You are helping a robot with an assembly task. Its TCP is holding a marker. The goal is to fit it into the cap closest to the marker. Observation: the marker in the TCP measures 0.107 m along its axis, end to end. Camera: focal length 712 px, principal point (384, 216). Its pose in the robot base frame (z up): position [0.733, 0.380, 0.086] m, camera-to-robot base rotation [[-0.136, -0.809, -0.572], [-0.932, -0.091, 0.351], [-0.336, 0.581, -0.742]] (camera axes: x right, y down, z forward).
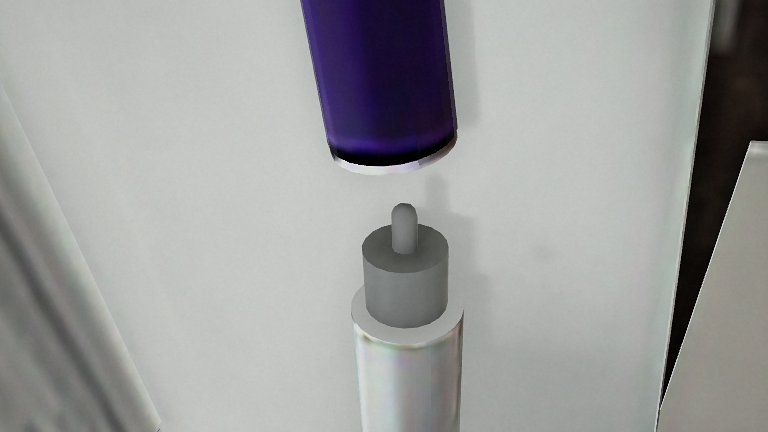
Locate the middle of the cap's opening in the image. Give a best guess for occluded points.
(393, 140)
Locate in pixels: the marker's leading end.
(403, 204)
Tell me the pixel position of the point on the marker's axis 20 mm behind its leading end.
(407, 347)
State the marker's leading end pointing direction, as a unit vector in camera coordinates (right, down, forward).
[-0.04, -0.84, -0.54]
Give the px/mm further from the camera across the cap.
4.9
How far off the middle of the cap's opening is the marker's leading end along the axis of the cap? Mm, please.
6.6 mm
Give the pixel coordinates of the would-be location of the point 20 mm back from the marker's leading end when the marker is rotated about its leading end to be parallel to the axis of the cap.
(423, 342)
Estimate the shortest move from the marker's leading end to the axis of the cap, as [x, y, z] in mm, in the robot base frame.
[0.0, 0.8, -1.6]
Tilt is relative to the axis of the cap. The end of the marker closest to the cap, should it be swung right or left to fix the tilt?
It should be swung left.
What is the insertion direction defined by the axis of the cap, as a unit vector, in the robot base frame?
[1.00, 0.00, 0.00]
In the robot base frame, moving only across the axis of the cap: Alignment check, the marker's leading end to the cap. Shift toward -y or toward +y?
+y
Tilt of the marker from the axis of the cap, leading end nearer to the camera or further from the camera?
Further
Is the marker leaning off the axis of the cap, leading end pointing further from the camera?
Yes
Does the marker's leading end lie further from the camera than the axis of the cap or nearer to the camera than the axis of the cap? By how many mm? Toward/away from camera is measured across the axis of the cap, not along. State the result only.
1.8 mm nearer
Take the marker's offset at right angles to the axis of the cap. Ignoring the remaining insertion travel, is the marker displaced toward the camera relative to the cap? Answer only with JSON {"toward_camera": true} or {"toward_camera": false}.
{"toward_camera": true}
